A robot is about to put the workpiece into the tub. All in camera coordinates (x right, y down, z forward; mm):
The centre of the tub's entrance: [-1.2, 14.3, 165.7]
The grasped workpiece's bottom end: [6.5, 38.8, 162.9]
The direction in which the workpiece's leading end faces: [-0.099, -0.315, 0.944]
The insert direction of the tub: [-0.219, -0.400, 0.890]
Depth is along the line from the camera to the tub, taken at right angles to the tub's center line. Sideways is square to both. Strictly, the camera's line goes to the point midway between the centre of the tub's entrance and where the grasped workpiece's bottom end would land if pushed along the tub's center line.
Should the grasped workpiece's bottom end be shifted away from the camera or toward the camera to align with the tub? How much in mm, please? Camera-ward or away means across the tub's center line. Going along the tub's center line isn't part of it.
Toward, 22 mm
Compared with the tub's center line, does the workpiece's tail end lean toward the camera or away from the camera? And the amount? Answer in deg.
Toward, 8°
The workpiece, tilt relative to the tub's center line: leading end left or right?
Right
